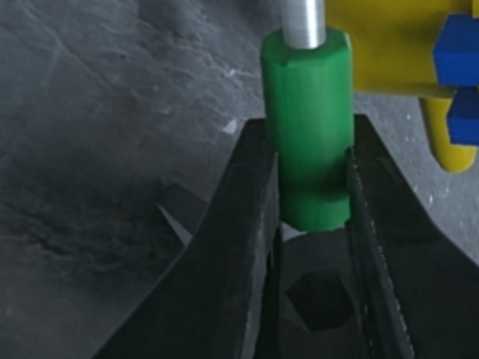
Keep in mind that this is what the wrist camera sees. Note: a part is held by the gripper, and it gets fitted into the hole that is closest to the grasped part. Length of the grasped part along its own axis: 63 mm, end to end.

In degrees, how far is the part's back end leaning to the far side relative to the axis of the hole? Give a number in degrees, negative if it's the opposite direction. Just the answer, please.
4
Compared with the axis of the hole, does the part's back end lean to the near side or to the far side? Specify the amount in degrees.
far side, 4°
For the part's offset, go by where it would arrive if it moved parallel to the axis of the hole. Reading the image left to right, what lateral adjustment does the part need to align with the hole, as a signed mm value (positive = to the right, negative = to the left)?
-6.3 mm
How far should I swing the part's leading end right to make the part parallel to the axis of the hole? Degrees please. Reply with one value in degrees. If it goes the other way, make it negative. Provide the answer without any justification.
14
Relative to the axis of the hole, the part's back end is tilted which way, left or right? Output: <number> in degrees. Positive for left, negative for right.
-14
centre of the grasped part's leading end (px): (315, 209)
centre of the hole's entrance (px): (321, 299)
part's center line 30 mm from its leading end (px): (306, 62)
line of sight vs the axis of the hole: 33°
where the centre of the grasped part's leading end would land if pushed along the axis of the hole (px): (351, 287)
